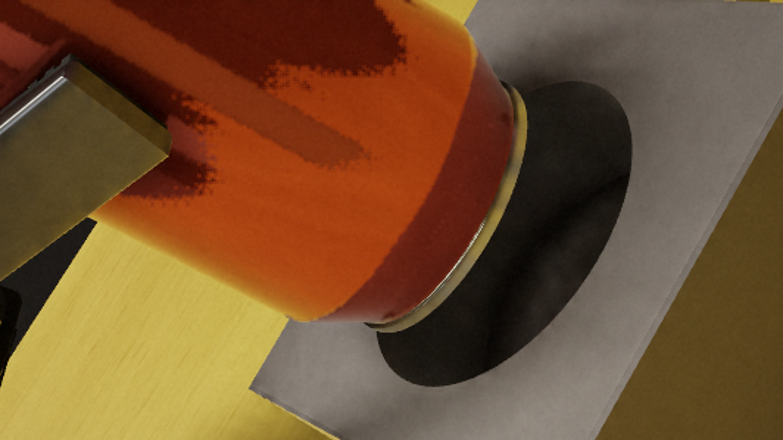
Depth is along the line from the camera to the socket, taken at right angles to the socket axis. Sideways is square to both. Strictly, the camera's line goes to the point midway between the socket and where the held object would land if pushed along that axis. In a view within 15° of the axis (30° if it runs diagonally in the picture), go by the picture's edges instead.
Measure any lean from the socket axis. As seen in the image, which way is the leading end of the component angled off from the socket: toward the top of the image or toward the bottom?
top
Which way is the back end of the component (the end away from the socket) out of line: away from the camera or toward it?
Away from the camera
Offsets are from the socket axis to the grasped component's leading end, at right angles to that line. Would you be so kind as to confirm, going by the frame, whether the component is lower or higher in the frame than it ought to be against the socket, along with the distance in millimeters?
Lower, 2.7 mm
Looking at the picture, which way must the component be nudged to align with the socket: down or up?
Up
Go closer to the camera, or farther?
Closer.
